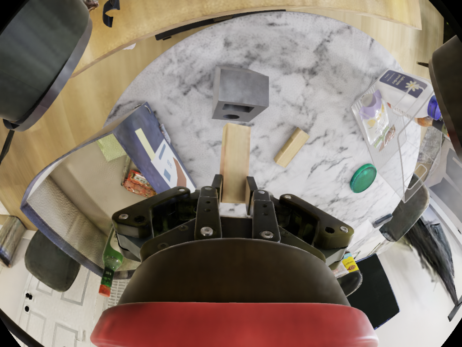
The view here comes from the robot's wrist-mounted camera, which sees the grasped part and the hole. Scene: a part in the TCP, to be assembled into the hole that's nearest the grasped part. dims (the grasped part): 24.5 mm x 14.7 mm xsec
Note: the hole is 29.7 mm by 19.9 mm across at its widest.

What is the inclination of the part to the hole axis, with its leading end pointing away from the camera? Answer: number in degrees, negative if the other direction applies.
7

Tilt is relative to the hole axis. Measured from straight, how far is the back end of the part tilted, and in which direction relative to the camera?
7°, toward the camera

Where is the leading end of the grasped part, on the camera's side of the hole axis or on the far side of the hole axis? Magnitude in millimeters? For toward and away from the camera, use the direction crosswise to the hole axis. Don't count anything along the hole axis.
Hard to tell from this view: probably between 8.0 mm to the camera's side and 6.0 mm to the far side. A closer look or another angle would help.

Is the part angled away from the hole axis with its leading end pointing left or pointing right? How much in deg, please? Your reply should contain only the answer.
1 degree right

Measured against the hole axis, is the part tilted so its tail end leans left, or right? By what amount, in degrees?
1 degree left

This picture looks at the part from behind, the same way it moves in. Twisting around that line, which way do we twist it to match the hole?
Counterclockwise.

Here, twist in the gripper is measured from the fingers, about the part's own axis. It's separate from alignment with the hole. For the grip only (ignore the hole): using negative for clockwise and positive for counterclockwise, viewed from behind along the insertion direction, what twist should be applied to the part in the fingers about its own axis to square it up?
18°

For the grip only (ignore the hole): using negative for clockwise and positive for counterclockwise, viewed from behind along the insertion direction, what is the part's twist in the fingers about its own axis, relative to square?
-18°
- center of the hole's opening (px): (237, 108)
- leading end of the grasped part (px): (236, 126)
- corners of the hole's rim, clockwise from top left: (224, 103), (254, 107), (249, 112), (221, 109)
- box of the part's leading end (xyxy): [222, 122, 251, 130]
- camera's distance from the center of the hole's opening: 19.3 cm
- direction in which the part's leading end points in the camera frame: [0.07, -0.99, 0.10]
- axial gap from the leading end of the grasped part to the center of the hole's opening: 19.6 mm
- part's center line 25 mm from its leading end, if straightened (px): (235, 151)
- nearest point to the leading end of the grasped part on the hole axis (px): (236, 126)
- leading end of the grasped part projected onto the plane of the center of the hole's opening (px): (237, 108)
